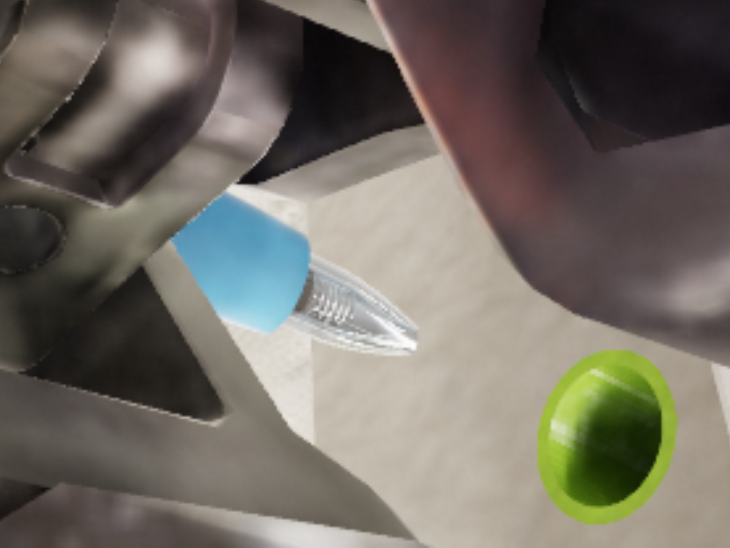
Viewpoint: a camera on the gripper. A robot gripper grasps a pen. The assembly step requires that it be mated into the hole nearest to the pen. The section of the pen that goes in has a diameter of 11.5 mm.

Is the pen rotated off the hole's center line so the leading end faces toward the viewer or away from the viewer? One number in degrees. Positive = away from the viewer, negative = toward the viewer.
-9

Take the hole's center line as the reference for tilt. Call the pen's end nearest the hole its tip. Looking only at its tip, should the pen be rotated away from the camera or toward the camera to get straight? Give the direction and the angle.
Away from the camera, 9°

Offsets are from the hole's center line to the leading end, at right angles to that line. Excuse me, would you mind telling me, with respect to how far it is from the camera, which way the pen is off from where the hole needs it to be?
Too far from the camera

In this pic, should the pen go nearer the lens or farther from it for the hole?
Nearer

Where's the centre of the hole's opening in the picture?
[603, 434]

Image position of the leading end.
[410, 340]

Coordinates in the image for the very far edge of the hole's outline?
[555, 410]

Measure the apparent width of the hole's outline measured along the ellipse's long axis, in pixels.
145 px

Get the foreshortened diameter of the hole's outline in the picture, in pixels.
111 px

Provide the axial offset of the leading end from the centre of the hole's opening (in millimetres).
22.2 mm

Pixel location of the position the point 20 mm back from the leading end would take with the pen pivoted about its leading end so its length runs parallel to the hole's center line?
[231, 253]

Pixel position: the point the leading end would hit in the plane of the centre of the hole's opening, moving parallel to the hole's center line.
[590, 428]

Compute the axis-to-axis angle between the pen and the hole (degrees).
9 degrees
